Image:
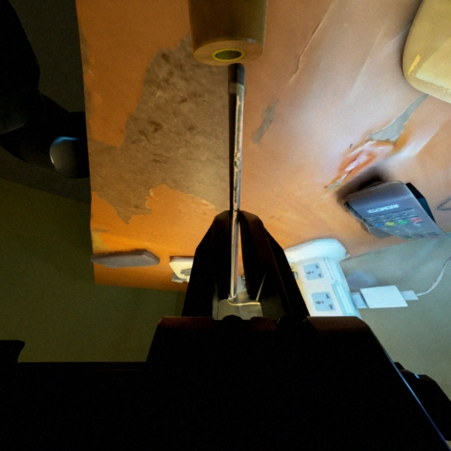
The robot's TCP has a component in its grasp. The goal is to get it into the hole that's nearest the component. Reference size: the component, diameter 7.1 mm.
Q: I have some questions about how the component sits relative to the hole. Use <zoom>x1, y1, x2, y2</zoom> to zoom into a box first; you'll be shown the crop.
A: <zoom>160, 0, 320, 160</zoom>
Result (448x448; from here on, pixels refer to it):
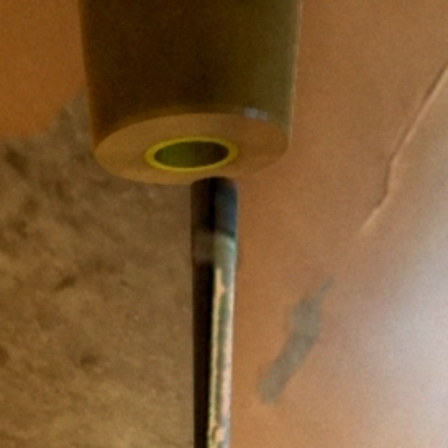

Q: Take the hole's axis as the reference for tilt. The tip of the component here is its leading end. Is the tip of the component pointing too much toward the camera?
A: No

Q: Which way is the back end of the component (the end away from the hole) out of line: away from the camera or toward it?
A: Toward it

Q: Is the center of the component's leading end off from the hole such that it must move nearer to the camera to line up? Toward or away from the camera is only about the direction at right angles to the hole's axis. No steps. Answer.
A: No

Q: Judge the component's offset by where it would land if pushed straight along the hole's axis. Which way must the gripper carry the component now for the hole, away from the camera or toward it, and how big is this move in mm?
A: Away from the camera, 2.7 mm.

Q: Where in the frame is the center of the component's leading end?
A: (214, 185)

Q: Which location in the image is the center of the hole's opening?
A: (191, 155)

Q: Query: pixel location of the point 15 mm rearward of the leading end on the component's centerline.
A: (212, 316)

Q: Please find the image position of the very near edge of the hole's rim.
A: (190, 140)

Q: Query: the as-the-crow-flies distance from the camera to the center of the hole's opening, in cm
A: 9.1 cm

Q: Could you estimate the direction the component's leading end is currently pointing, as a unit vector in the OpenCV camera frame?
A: [-0.03, -0.82, -0.56]

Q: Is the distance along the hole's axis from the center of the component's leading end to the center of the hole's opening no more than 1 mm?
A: No

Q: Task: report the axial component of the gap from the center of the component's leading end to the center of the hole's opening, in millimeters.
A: 3.7

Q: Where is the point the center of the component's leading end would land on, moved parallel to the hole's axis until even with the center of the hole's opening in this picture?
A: (214, 147)

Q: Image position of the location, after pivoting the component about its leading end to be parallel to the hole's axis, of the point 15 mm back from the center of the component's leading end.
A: (213, 316)

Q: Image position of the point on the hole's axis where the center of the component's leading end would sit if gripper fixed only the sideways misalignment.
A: (191, 192)
